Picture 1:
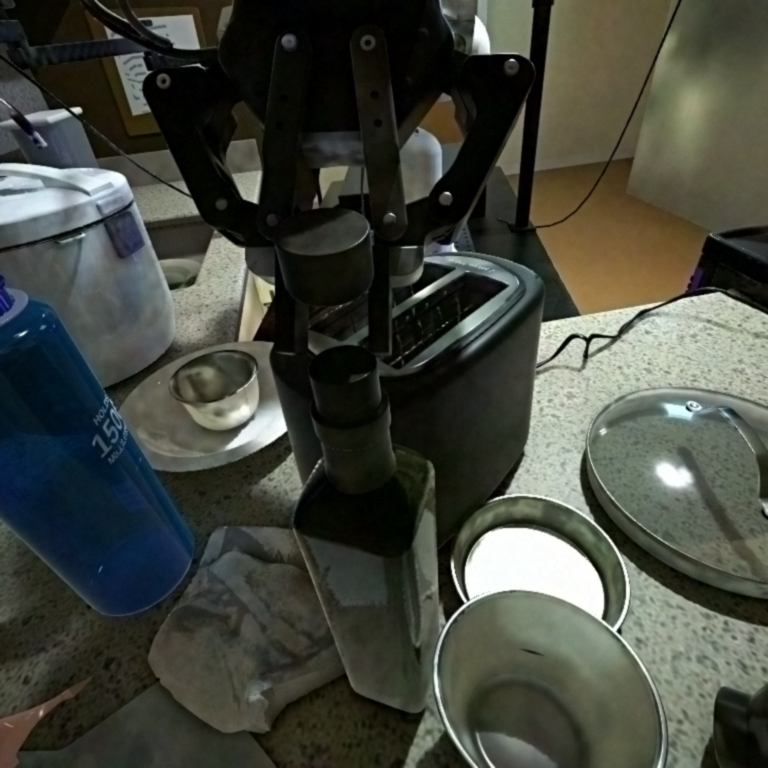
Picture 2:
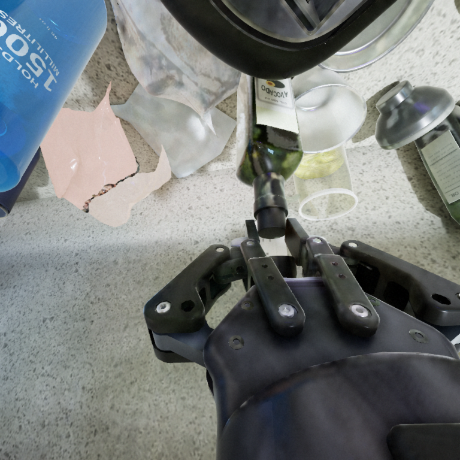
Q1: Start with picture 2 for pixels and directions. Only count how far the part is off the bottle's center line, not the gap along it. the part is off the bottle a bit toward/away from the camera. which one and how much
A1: toward, 12 mm

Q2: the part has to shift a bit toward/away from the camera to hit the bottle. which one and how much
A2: away, 12 mm

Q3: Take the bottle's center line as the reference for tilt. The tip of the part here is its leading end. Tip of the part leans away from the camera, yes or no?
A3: No

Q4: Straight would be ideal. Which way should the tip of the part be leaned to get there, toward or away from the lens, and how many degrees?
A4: Away from the lens, 9°

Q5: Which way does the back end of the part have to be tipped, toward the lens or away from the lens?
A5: Toward the lens
